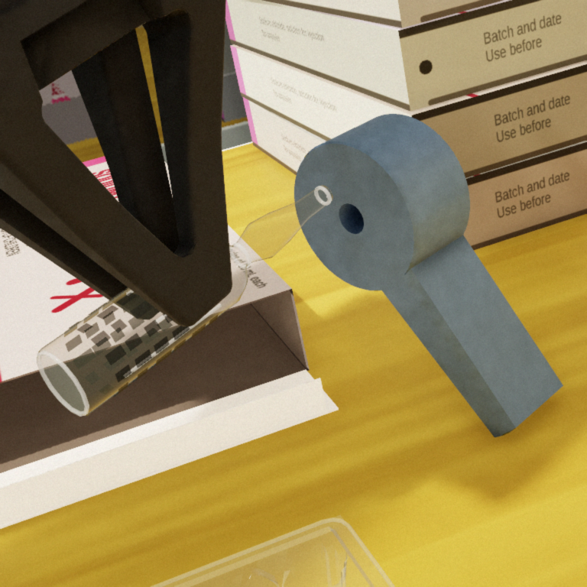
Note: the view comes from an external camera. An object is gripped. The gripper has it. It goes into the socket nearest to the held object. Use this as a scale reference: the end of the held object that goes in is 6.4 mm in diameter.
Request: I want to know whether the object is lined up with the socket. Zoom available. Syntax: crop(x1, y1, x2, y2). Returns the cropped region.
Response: crop(240, 110, 400, 270)
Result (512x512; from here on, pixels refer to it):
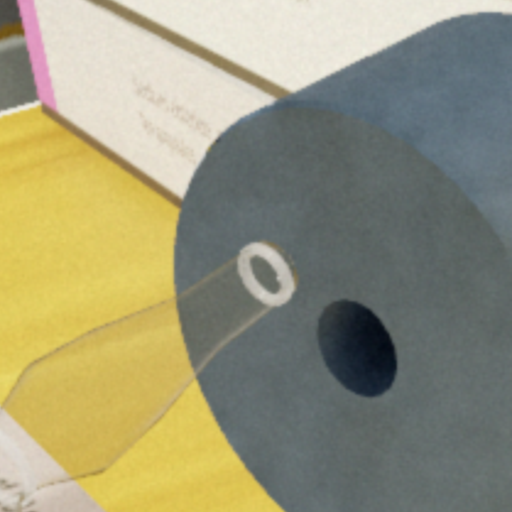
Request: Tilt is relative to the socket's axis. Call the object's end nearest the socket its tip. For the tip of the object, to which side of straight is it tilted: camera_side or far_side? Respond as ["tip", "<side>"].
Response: ["tip", "camera_side"]
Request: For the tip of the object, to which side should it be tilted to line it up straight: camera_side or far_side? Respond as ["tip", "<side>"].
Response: ["tip", "far_side"]
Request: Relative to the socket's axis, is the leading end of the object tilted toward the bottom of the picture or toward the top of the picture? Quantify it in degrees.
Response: Up, 6 deg
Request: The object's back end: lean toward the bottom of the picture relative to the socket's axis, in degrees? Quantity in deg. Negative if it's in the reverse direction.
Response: +6
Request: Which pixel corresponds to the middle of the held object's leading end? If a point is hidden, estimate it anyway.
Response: x=291, y=256
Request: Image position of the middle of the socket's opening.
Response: x=356, y=348
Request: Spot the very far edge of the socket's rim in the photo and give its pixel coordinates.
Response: x=325, y=364
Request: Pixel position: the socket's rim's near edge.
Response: x=388, y=332
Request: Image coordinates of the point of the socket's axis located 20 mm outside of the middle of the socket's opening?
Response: x=181, y=447
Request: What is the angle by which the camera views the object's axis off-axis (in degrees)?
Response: 53 deg
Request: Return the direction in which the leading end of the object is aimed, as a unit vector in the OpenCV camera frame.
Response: [0.67, -0.52, 0.52]
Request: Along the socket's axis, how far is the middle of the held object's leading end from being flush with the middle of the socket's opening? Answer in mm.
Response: 3 mm
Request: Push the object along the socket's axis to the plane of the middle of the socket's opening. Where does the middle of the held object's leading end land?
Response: x=320, y=240
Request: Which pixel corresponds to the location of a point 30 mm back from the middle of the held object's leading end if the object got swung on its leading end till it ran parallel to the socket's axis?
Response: x=11, y=404
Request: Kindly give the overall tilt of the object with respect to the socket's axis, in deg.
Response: 8 deg
